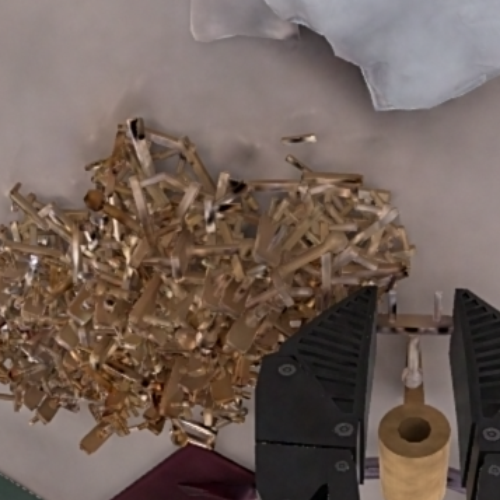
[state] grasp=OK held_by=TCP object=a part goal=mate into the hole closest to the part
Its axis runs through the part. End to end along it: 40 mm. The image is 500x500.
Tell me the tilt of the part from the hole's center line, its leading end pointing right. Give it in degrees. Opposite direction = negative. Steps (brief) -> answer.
Leading end at [412, 384]
30 mm back along its center line: [414, 317]
If it were straight, that would be at [413, 323]
The difference has a component of 1.5 px right
At about 3.01 px/mm, that's 1.5 / 3.01 = 0.5 mm
Its back end leans asin(0.5 / 30) = 1° that way, so its leading end points left
Answer: -1
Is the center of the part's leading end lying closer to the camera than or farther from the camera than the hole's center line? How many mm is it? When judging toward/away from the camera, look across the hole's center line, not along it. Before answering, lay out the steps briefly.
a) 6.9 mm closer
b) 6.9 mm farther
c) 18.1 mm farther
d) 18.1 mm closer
Leading end at [412, 384], hole at [414, 429]
Gap along the axis ≈ 3.5 mm
Pushed straight in, it lands at [412, 391]
Its miss has a component of 38.2 px farther from the camera
Scale that way ≈ 2.11 px/mm
Offset = 38.2 / 2.11 = 18.1 mm
Answer: c
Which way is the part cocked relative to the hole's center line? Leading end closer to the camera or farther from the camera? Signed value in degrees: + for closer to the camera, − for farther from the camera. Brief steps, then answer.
Leading end at [412, 384]
30 mm back along its center line: [414, 317]
If it were straight, that would be at [413, 323]
The difference has a component of 6.2 px farther from the camera
At about 1.97 px/mm, that's 6.2 / 1.97 = 3.1 mm
Its back end leans asin(3.1 / 30) = 6° that way, so its leading end points closer to the camera
Answer: 6
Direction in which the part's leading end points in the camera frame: [0.00, 0.90, 0.43]
